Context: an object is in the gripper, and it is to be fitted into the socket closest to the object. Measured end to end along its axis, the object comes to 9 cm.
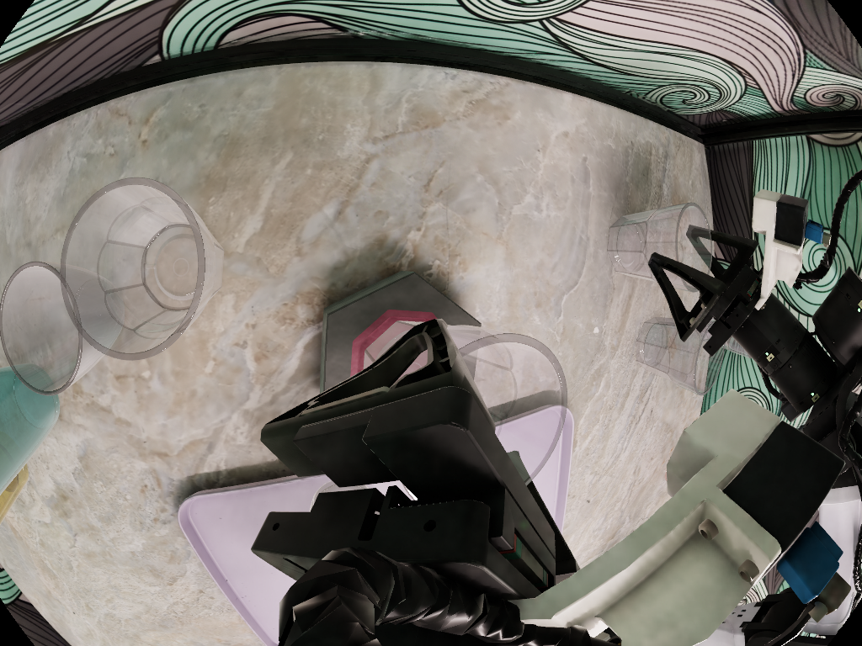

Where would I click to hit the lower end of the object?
[411, 370]
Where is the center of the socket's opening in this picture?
[405, 365]
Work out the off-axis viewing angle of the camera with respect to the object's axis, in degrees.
29 degrees
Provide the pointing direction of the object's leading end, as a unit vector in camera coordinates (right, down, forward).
[-0.42, -0.18, 0.89]
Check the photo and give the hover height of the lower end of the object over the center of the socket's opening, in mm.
18.2 mm
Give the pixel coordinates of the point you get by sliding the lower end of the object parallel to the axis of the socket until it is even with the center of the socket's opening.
[402, 362]
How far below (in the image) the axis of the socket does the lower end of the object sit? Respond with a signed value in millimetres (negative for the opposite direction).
-2.1
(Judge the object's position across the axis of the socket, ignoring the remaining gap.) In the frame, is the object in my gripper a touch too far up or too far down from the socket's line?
up
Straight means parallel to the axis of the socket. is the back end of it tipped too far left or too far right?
right
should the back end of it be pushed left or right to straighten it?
left
